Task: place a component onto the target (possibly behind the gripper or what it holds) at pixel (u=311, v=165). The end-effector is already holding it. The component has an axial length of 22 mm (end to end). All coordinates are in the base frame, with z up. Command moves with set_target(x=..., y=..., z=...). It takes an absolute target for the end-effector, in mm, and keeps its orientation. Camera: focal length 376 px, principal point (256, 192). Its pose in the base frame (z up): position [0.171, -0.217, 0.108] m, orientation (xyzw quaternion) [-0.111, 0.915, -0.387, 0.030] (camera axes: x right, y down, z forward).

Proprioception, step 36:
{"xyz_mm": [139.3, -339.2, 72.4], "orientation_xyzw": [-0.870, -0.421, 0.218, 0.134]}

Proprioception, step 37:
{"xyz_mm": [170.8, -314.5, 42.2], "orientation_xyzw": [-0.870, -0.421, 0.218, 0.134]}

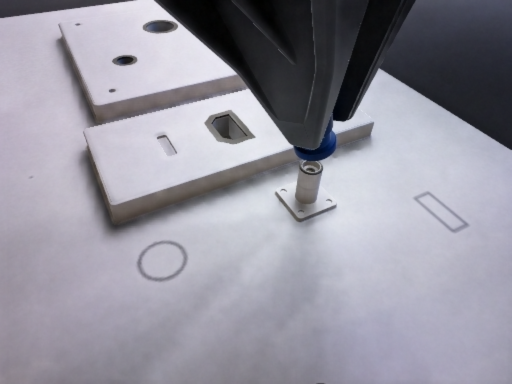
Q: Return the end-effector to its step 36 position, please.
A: set_target(x=139.3, y=-339.2, z=72.4)
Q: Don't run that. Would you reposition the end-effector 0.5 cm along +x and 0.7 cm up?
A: set_target(x=175.8, y=-314.5, z=49.2)
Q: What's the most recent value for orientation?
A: [-0.870, -0.421, 0.218, 0.134]
